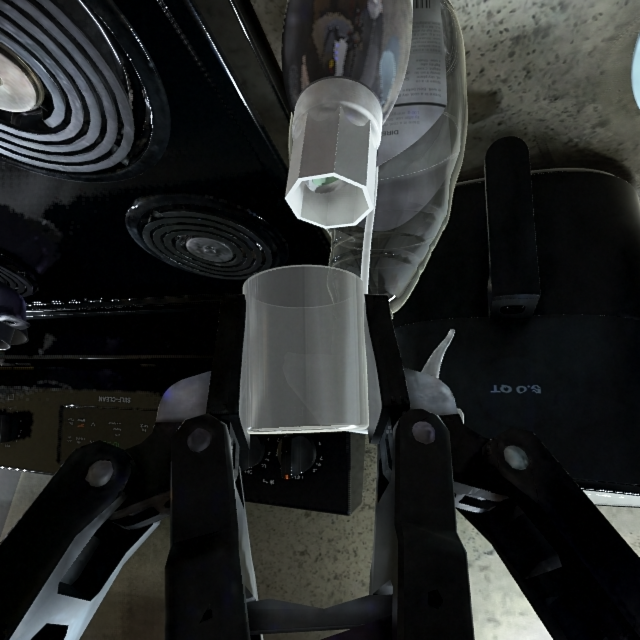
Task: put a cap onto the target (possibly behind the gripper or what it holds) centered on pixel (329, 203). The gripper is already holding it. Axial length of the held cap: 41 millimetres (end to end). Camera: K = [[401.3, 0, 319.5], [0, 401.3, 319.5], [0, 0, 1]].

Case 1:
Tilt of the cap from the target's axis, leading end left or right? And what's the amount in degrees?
Left, 8 deg
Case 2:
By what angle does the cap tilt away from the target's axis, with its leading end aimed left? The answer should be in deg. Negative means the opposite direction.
8
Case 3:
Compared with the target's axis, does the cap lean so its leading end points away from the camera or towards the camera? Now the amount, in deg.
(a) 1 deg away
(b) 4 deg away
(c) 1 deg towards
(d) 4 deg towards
d
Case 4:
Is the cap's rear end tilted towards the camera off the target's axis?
No
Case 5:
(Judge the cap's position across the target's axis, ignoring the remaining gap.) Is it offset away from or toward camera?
Toward
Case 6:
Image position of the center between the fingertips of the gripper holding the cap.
[304, 314]
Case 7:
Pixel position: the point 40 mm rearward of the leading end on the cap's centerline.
[307, 428]
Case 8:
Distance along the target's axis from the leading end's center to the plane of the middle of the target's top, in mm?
34.5 mm
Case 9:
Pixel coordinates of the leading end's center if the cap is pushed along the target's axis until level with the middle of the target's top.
[314, 194]
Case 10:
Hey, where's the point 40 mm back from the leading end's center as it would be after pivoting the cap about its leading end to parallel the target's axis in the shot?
[287, 426]
